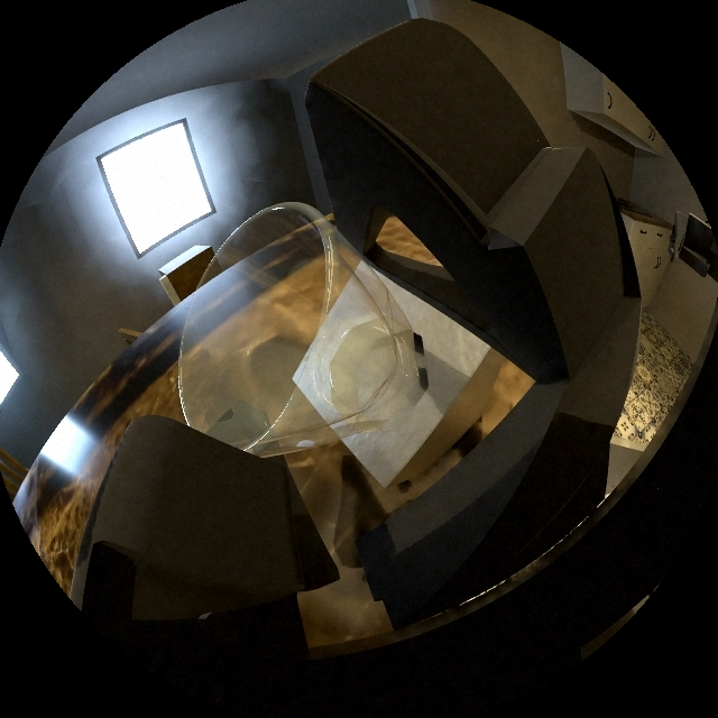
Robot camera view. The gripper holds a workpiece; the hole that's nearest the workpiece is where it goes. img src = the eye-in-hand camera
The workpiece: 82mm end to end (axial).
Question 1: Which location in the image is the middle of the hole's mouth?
(372, 373)

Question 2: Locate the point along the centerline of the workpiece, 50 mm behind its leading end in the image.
(298, 343)

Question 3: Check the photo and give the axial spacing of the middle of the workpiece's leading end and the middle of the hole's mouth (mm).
16.4 mm

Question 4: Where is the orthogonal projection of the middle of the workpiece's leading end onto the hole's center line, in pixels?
(355, 368)

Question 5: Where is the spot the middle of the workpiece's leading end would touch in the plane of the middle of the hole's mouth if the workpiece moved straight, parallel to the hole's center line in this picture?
(381, 371)

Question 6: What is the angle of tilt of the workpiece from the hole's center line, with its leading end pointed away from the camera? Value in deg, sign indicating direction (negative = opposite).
6

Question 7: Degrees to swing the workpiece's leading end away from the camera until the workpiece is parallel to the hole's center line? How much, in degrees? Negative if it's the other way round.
-6

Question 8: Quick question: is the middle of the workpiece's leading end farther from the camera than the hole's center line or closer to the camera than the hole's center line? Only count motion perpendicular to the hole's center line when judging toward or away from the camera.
closer

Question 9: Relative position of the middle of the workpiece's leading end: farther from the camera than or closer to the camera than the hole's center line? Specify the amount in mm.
closer, 5.7 mm

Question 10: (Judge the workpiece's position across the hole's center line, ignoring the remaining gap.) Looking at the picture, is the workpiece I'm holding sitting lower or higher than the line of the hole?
higher
